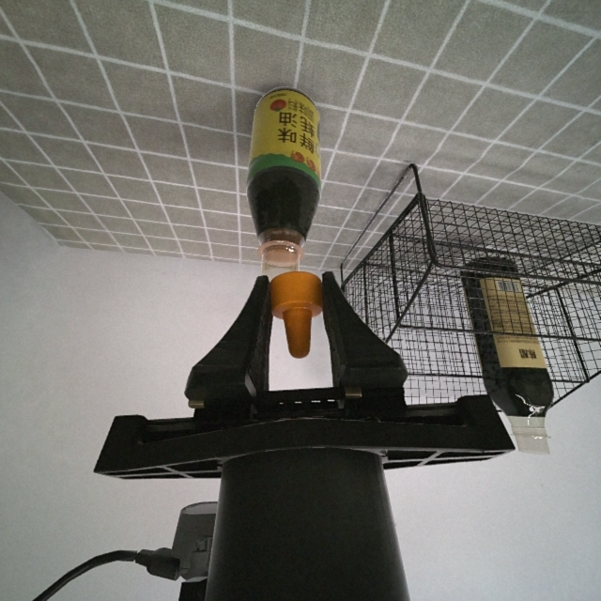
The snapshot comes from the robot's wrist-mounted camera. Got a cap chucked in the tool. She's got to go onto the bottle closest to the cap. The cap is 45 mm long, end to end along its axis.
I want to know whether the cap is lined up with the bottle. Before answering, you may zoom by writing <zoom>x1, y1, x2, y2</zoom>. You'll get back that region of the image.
<zoom>170, 160, 410, 400</zoom>
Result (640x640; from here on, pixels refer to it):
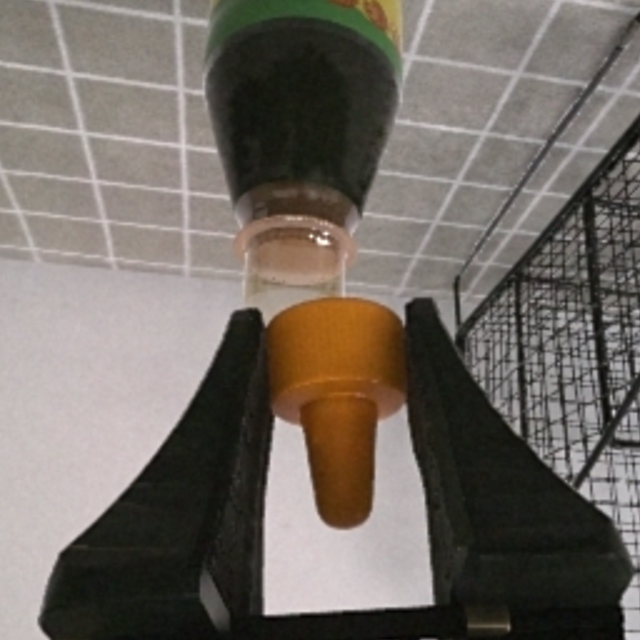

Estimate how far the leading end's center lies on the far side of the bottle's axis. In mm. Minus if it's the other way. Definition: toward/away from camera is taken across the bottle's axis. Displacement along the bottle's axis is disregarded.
-13.1

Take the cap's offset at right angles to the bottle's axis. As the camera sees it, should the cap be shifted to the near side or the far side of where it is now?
the far side

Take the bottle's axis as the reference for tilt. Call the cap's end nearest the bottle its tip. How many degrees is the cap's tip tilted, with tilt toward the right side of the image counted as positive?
-4°

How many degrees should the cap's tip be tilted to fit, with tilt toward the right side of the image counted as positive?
4°

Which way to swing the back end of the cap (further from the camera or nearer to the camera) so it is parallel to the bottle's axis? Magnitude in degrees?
further, 4°

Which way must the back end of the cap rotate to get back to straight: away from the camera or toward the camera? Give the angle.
Away from the camera, 4°

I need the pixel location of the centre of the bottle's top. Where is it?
(295, 261)

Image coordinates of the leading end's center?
(334, 331)

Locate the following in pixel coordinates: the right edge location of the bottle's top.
(346, 263)

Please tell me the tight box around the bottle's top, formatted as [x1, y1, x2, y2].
[243, 234, 346, 285]

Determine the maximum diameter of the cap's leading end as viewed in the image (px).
140 px

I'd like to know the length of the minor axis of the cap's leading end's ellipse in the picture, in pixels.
65 px

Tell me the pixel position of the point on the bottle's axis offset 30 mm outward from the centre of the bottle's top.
(290, 371)

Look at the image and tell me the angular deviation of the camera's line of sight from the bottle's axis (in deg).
60°

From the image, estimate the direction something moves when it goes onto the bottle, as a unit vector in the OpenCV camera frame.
[0.02, -0.94, 0.35]

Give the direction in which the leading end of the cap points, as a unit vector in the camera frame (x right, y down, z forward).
[-0.06, -0.91, 0.41]

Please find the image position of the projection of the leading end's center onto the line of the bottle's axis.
(291, 352)

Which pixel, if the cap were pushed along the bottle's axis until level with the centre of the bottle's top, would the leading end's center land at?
(336, 235)

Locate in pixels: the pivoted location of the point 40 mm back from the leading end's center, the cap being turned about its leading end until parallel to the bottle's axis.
(329, 509)
